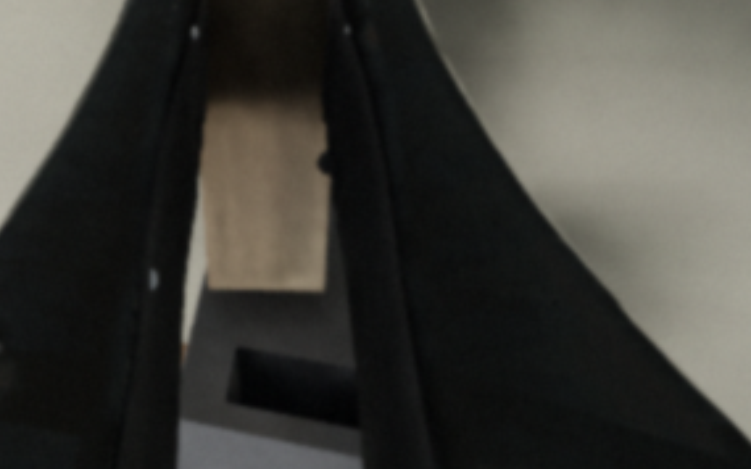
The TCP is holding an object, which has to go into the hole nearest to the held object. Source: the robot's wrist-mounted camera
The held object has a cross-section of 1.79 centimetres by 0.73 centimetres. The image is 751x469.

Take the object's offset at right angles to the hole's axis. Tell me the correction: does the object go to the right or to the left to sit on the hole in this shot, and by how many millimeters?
To the right, 4.2 millimeters

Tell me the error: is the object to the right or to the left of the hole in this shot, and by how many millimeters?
To the left, 4.2 millimeters

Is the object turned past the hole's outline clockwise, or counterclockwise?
counterclockwise

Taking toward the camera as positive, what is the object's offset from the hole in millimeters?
-15.0 mm

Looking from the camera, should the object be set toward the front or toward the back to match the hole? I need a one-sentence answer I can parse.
It should be set toward the front.
